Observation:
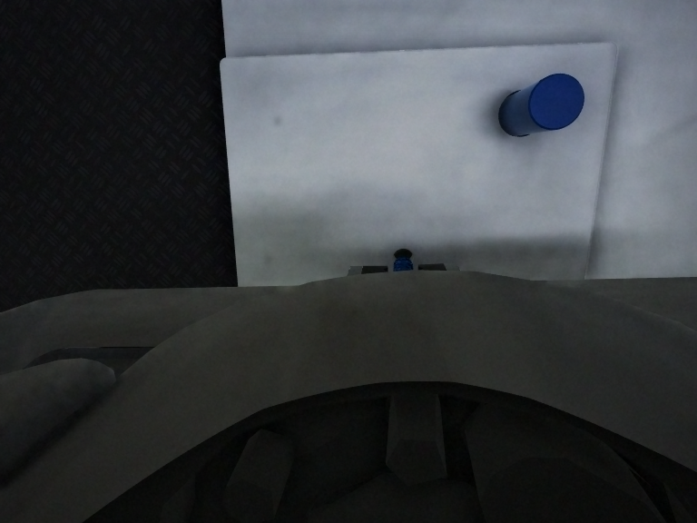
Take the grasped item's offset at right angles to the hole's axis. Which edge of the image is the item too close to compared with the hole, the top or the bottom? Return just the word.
bottom
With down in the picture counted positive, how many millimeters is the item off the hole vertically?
1.9 mm
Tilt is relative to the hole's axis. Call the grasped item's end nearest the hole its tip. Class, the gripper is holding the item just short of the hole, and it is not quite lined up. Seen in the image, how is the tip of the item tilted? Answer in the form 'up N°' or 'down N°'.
up 11°
